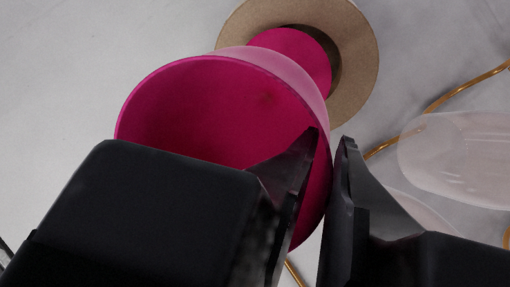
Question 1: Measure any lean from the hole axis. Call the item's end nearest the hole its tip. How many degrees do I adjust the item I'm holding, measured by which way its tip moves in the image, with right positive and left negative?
-8°
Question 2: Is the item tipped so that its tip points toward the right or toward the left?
Its tip points toward the right.
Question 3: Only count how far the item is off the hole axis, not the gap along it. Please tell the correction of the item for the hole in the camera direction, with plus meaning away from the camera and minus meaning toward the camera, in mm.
+2.4 mm
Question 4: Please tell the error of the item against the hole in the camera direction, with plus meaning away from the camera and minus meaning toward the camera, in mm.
-2.4 mm
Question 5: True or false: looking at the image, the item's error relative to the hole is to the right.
False
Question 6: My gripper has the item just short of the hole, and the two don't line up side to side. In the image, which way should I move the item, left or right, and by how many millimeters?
Right, 9.9 mm
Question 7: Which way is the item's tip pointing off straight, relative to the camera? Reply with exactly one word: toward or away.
away
